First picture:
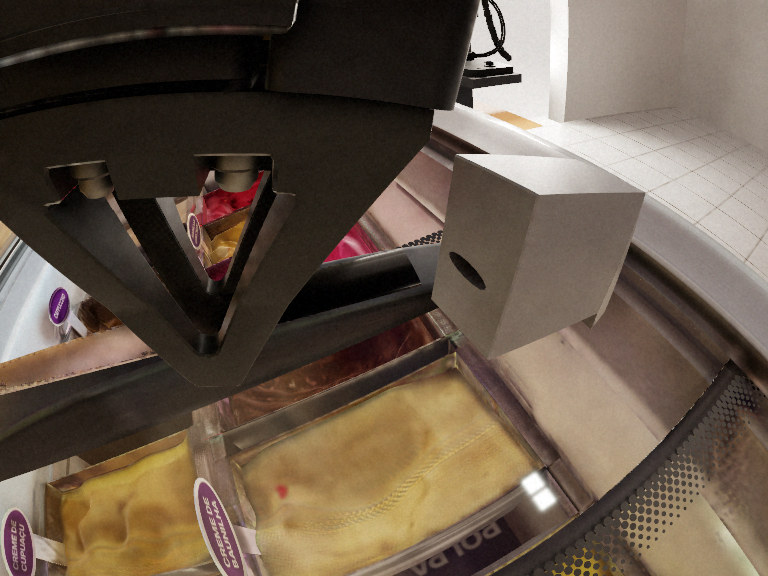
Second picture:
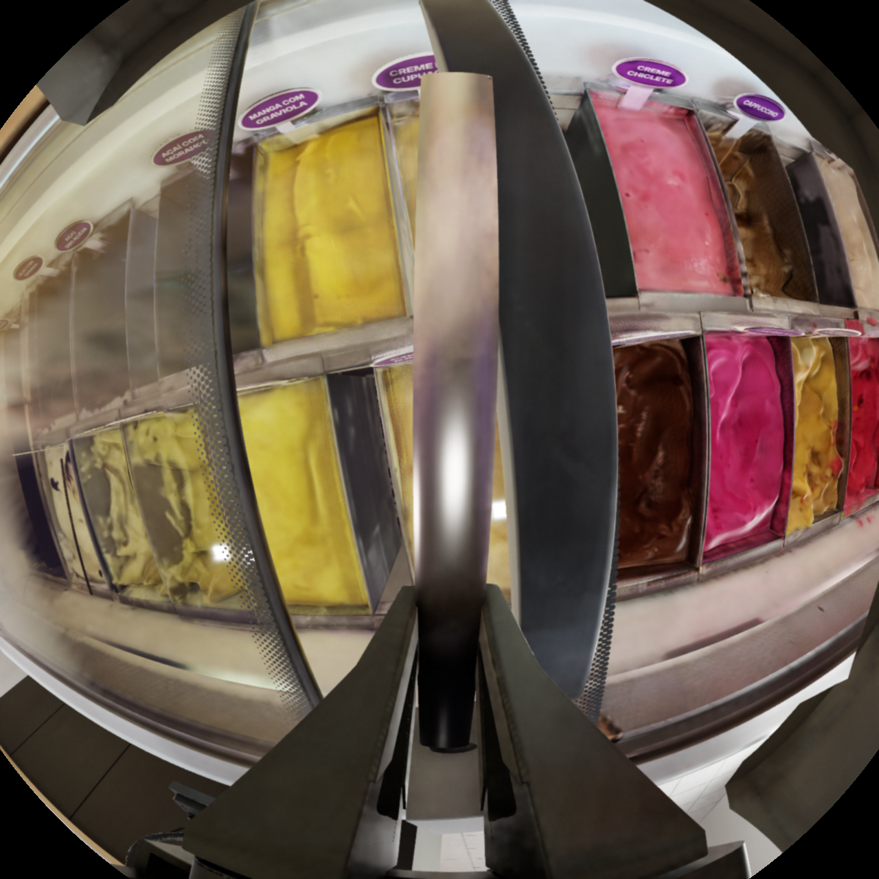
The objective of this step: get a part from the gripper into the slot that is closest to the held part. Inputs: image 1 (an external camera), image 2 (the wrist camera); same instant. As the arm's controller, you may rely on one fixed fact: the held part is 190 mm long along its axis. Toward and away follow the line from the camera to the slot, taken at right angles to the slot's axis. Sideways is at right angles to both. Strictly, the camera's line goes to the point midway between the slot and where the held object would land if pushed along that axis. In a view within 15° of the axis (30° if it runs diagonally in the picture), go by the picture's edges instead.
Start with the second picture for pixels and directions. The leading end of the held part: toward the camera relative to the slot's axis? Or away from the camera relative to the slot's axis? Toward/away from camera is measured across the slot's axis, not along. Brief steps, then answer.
The second picture: leading end at (444, 744), slot at (452, 747)
The first picture: leading end at (410, 265), slot at (466, 269)
Let g be the gap along the axis, d the offset away from the second picture's camera, and s the offset to the right in the second picture
s ≈ -2.2 mm
In the second picture it looks 2.1 mm out along the axis: 0.34 g + 0.94 d + 0.02 s = 2.1
In the first picture it looks 14.0 mm out along the axis: 0.8 g + 0.18 d + 0.57 s = 14.0
Solving: g = 20.2 mm, d = -5.0 mm
Answer: Toward

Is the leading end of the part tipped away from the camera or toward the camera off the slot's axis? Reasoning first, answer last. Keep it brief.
Leading end at (444, 744)
50 mm back along its center line: (448, 648)
If it were straight, that would be at (411, 680)
The difference has a component of 20.3 px away from the camera
At about 3.24 px/mm, that's 20.3 / 3.24 = 6.3 mm
Its tail end leans asin(6.3 / 50) = 7° that way, so its leading end points toward the camera
Answer: Toward

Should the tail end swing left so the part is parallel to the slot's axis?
Yes

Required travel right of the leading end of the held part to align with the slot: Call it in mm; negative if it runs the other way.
+2.2
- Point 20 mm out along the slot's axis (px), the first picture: (408, 282)
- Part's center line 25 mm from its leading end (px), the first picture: (316, 290)
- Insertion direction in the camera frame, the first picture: [0.90, -0.19, 0.39]
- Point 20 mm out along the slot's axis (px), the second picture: (444, 731)
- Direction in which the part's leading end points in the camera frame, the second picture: [-0.01, 0.98, 0.21]
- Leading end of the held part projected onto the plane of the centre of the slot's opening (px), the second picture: (452, 759)
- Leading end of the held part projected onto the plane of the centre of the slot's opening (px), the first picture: (470, 254)

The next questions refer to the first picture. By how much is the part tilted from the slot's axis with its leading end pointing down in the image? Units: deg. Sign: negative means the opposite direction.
-3

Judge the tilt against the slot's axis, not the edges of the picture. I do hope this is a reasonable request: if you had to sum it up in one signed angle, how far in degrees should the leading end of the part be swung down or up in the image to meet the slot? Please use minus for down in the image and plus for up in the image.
-3°
